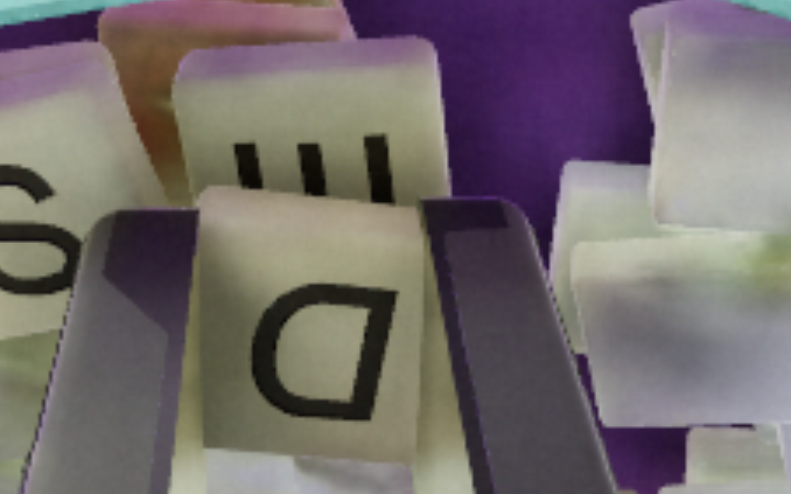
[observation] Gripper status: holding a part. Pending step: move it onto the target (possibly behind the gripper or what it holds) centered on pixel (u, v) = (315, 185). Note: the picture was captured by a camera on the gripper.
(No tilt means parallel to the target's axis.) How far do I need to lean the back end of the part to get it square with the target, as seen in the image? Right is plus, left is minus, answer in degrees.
-6.6°

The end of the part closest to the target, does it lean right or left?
It leans left.

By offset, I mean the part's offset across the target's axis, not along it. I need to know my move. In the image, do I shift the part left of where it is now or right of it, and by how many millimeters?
Left of it, 1.3 mm

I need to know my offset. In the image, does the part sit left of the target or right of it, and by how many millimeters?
Right of it, 1.3 mm

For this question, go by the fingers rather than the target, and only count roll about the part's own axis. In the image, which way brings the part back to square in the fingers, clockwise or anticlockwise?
anticlockwise

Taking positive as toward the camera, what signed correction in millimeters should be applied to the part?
+7.4 mm

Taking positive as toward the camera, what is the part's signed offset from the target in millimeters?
-7.4 mm

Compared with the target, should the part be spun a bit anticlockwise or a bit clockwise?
anticlockwise

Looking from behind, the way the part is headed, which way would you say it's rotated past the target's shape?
Clockwise.

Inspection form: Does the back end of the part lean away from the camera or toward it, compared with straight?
The back end leans 6.3° toward the camera.

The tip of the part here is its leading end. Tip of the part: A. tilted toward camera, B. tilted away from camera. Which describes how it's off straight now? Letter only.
B

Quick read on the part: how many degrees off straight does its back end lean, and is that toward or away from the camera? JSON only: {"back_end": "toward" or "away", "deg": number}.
{"back_end": "toward", "deg": 6.3}
